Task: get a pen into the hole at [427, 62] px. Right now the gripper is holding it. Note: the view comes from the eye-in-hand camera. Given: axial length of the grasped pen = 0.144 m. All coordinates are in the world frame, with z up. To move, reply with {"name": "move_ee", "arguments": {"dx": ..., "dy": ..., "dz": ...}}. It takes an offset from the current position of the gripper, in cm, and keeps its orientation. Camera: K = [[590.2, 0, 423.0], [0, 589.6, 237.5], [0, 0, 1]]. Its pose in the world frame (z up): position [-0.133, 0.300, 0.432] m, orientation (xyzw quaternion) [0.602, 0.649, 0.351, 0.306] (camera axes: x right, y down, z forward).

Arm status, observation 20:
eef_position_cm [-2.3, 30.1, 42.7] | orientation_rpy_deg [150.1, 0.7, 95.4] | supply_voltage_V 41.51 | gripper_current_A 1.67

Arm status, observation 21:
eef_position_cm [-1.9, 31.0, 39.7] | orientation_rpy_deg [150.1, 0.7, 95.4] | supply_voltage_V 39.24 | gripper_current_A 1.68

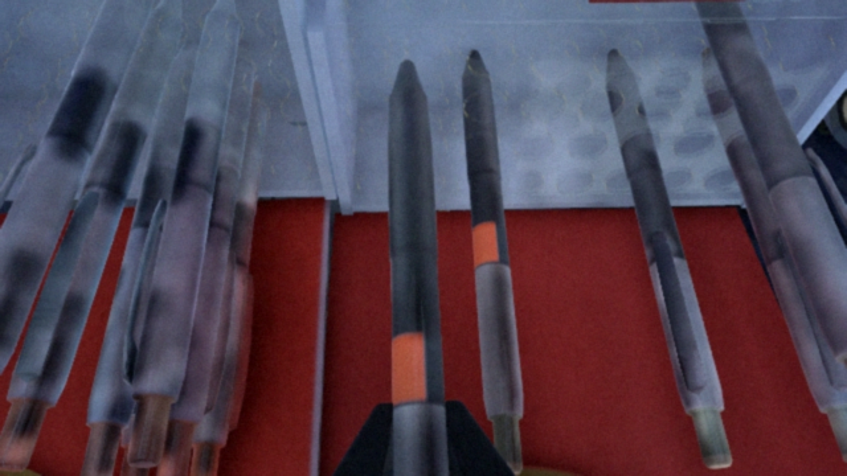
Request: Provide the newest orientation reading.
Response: [150.1, 0.7, 95.4]
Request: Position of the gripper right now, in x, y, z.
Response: [-1.9, 31.0, 39.7]
